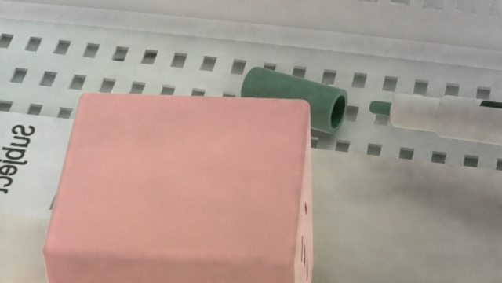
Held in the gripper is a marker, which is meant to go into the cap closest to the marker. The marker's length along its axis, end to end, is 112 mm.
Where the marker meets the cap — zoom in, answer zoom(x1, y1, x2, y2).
zoom(280, 10, 470, 200)
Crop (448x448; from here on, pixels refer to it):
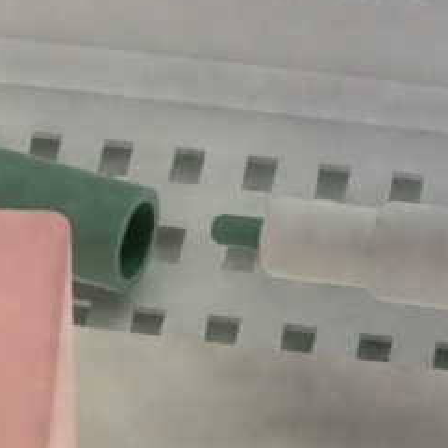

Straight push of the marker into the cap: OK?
Not yet. Tilt the marker's back end 7° toward the bottom of the picture and 3° to the far side, pivoting on its leading end. Move the marker 4.0 mm toward the bottom of the picture and 7.1 mm to the far side. Then guide it straight in.
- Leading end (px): (212, 228)
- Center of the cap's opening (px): (136, 240)
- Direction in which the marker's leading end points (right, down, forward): [-0.89, -0.13, 0.44]
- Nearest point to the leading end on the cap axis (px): (222, 263)
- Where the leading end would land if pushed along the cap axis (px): (126, 204)
